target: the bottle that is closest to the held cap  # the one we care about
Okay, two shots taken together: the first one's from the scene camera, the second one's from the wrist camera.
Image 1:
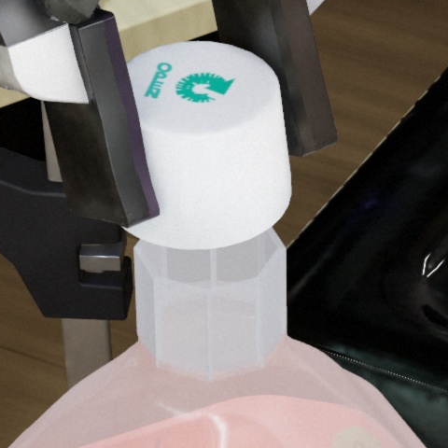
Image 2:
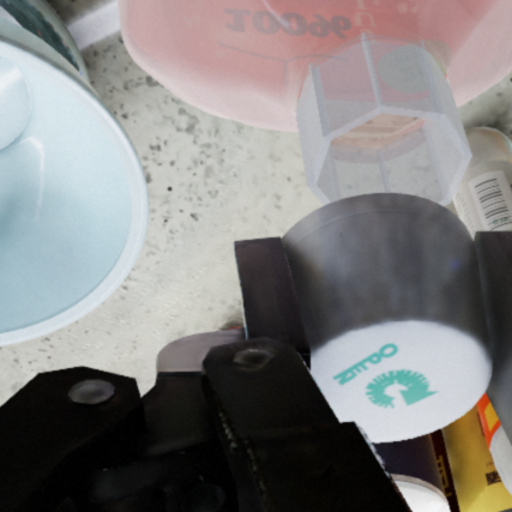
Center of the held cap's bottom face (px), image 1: (198, 194)
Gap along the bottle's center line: 17.2 mm
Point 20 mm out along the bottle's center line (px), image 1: (207, 158)
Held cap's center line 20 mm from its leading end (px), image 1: (195, 102)
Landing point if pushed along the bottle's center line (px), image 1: (200, 271)
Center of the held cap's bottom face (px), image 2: (370, 268)
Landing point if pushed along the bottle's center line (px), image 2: (356, 195)

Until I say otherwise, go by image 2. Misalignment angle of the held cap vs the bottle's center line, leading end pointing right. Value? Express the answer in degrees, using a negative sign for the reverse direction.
1
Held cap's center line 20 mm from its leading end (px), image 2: (389, 367)
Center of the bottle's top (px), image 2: (388, 171)
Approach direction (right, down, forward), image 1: [0.06, 0.80, 0.60]
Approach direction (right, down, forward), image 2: [-0.08, -0.72, 0.69]
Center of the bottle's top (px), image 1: (209, 248)
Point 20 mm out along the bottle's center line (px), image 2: (409, 256)

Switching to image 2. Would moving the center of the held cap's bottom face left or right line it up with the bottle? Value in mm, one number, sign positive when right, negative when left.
6.2

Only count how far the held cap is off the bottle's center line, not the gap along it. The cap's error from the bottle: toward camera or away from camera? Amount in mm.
Away from camera, 3.7 mm.
